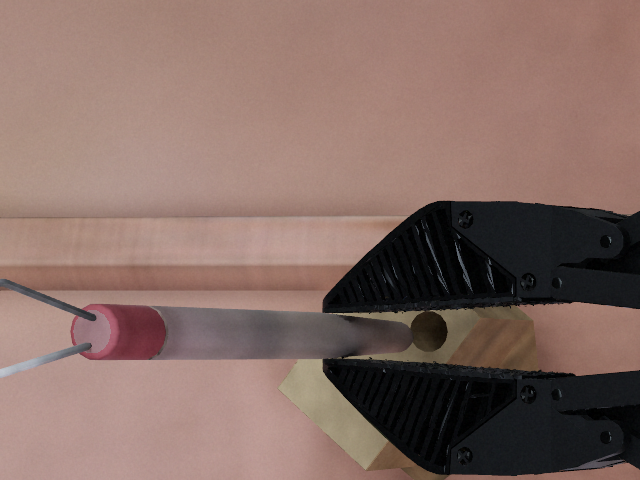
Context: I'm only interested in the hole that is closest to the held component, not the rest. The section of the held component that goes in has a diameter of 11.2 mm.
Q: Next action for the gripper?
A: Shift the held component 1.9 mm toward the top of the picture and 1.8 mm to the near side. Then guide it straight in.
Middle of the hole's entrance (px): (428, 331)
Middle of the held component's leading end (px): (403, 337)
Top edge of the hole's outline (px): (429, 310)
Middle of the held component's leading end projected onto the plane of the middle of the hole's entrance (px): (422, 337)
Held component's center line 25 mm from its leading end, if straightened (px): (367, 336)
